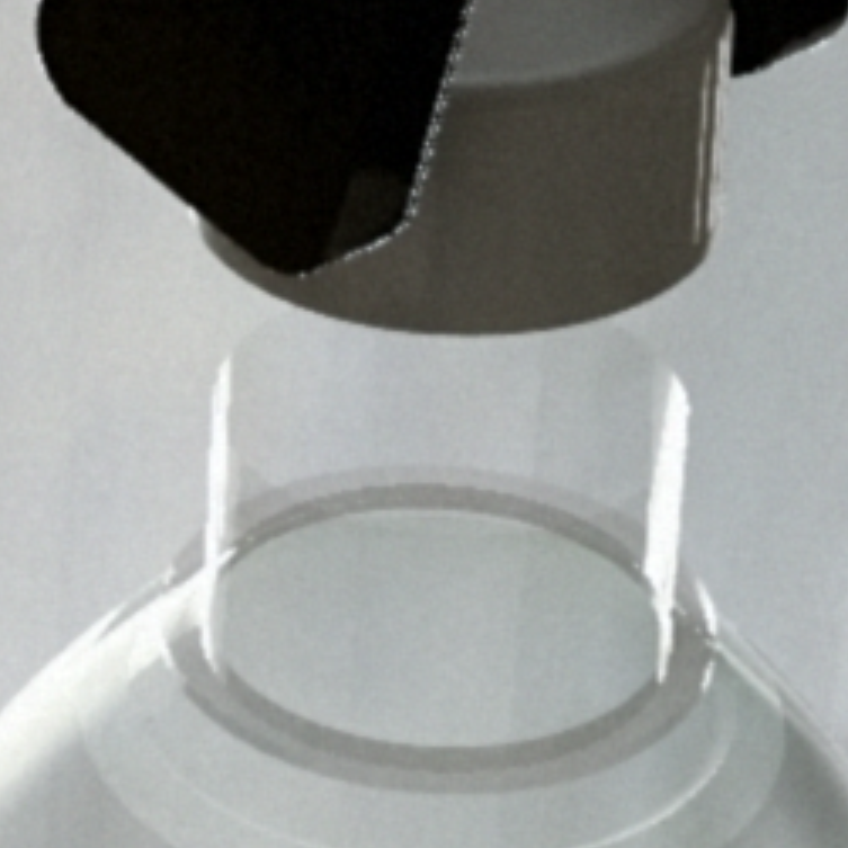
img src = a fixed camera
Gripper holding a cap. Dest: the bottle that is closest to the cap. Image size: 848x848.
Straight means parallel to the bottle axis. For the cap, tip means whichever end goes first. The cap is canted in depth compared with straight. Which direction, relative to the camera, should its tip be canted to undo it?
Away from the camera
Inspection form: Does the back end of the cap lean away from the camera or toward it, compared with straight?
The back end leans 2° away from the camera.
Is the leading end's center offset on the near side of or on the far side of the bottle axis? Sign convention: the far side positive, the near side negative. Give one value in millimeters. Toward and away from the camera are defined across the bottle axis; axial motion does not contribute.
13.0
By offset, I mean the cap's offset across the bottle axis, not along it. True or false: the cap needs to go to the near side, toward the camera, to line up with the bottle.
True
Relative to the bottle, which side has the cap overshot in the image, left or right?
Left
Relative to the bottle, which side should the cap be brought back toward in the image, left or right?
Right
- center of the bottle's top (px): (436, 609)
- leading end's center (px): (454, 201)
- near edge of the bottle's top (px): (424, 774)
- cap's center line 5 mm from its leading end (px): (459, 116)
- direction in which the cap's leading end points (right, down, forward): [0.04, 0.83, 0.56]
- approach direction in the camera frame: [0.03, 0.80, 0.60]
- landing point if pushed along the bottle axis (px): (434, 469)
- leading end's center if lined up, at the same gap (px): (457, 337)
